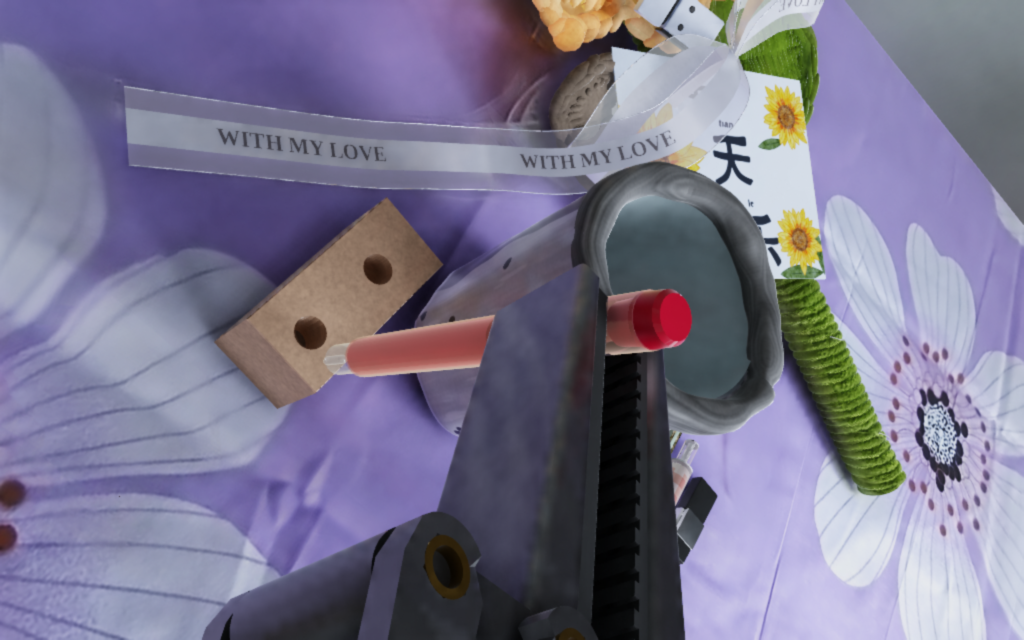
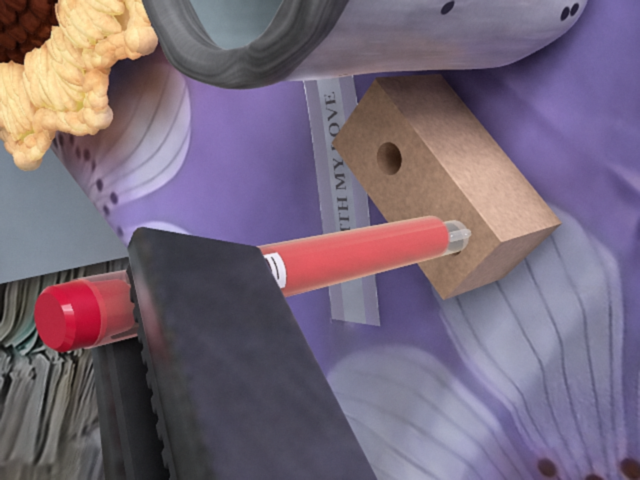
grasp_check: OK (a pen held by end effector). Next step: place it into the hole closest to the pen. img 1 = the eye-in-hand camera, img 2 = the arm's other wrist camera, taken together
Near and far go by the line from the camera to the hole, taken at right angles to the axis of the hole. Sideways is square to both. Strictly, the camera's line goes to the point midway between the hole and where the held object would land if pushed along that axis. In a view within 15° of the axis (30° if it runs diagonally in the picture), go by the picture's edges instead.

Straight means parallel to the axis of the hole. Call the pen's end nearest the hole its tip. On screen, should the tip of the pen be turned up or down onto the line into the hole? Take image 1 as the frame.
down
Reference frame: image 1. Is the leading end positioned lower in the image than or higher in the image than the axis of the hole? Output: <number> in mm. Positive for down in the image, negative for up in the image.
8.9
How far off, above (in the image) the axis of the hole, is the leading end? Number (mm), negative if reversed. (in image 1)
-8.9
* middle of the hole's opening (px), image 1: (310,332)
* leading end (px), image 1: (325,361)
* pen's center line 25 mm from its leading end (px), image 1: (371,355)
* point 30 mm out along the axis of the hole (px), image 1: (356,306)
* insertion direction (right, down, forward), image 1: [-0.57, 0.23, 0.79]
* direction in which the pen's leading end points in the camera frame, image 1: [-0.63, 0.10, 0.77]
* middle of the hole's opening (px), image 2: (449,239)
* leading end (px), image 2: (468,232)
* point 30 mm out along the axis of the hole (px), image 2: (374,260)
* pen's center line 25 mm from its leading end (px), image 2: (417,244)
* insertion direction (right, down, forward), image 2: [0.72, -0.17, 0.67]
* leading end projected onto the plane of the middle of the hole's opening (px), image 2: (474,231)
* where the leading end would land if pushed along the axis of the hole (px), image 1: (322,362)
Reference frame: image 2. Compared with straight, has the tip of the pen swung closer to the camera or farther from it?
farther
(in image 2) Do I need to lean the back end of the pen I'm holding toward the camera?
No.
